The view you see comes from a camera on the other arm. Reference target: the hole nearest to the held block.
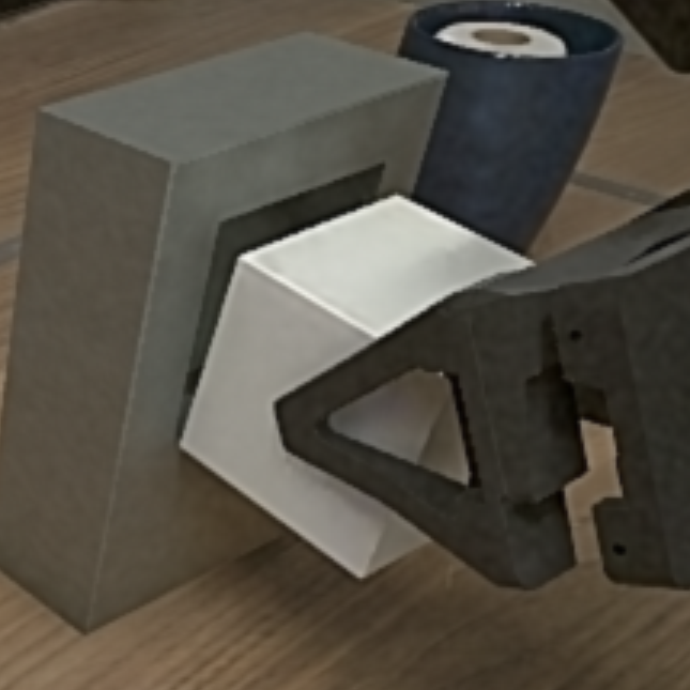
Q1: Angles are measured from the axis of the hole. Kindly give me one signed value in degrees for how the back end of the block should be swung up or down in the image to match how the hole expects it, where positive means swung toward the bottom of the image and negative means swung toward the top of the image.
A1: -6°
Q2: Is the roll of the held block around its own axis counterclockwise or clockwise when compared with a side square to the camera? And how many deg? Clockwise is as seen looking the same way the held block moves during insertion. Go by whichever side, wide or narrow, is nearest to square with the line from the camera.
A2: 35° counterclockwise
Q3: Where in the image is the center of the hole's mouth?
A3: [277, 305]
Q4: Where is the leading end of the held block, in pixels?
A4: [285, 323]
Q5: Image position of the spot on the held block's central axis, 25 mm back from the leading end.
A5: [357, 367]
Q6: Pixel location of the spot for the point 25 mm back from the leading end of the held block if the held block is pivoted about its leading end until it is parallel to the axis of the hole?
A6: [360, 359]
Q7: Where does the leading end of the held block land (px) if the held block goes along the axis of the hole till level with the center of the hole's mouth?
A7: [270, 316]
